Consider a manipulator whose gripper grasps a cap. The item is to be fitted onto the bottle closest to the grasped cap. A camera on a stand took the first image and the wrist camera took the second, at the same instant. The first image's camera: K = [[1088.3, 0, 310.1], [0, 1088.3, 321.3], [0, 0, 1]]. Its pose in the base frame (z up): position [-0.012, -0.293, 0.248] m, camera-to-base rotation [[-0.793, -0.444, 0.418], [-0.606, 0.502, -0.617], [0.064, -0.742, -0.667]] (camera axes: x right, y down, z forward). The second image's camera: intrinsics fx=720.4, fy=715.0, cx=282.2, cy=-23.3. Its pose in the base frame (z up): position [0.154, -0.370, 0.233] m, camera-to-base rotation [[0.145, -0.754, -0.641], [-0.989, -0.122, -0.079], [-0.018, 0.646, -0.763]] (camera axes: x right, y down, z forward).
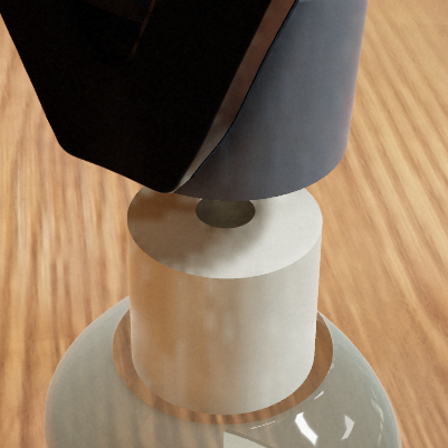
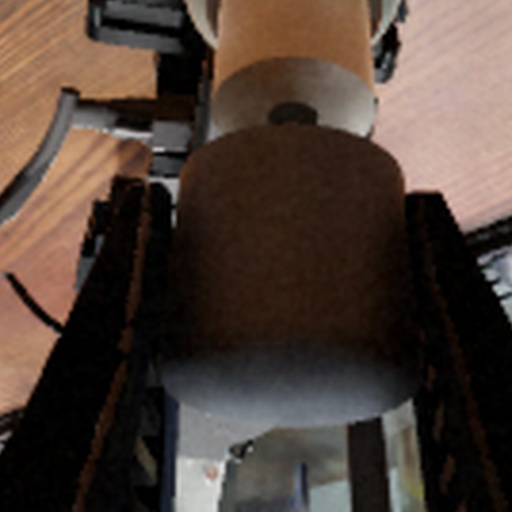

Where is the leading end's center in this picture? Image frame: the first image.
[221, 123]
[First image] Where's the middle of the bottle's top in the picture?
[225, 210]
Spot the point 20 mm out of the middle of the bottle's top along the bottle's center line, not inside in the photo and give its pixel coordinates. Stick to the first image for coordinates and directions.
[227, 77]
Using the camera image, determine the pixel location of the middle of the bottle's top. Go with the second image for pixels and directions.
[293, 117]
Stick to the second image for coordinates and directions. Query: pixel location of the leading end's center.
[291, 188]
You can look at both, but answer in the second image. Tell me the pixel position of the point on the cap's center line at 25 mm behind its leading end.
[290, 378]
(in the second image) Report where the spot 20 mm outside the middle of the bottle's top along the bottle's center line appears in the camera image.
[292, 233]
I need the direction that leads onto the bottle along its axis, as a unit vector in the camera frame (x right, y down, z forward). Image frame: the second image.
[0.02, -0.65, 0.76]
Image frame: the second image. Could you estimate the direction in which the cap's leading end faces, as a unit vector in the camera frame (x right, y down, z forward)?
[0.01, -0.69, 0.73]
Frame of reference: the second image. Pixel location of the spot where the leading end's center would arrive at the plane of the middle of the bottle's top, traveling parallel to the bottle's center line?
[292, 115]
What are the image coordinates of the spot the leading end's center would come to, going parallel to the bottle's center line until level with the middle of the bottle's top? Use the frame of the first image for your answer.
[220, 209]
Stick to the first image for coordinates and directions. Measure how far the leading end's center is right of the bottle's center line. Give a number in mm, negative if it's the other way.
-0.6
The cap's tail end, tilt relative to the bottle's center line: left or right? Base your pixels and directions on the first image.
Right
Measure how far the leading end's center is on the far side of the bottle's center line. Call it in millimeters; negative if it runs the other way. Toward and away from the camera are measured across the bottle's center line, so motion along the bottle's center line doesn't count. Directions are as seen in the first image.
0.2
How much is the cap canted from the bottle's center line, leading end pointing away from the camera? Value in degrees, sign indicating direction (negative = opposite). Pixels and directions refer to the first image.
1.4
